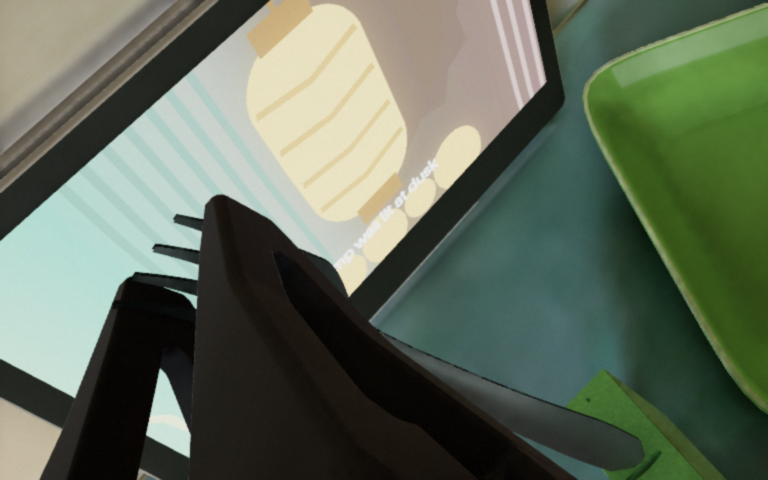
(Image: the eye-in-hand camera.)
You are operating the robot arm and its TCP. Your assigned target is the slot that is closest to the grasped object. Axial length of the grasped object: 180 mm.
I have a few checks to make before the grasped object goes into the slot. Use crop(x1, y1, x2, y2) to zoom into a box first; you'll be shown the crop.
crop(540, 270, 750, 480)
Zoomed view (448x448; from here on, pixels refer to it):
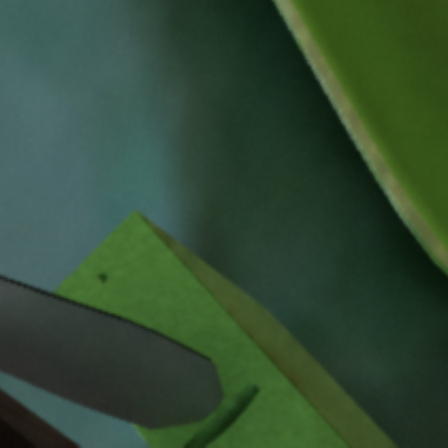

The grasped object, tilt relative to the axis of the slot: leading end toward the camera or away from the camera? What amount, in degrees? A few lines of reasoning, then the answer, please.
If it were straight, the grasped object would be seen about 36° from end-on
It's seen about 28° from end-on
Its back end leans 36 - 28 = 8° toward the camera, so its leading end points away from the camera
Answer: 8 deg away

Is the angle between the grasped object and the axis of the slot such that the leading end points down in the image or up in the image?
up

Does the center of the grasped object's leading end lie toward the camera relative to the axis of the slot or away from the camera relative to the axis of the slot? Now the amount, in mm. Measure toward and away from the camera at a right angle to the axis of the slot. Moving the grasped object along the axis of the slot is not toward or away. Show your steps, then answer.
Leading end at [210, 408], slot at [222, 421]
Gap along the axis ≈ 13.5 mm
Pushed straight in, it lands at [256, 439]
Its miss has a component of 38.4 px toward the camera
Scale that way ≈ 5.77 px/mm
Offset = 38.4 / 5.77 = 6.7 mm
Answer: 6.7 mm toward

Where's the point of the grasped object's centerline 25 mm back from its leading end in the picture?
[126, 371]

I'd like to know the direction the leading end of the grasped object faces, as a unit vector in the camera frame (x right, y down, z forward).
[0.70, 0.40, 0.59]

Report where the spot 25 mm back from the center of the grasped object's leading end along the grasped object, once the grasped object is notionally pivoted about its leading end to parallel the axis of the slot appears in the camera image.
[117, 345]

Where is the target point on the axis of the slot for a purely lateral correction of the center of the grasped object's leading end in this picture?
[176, 390]
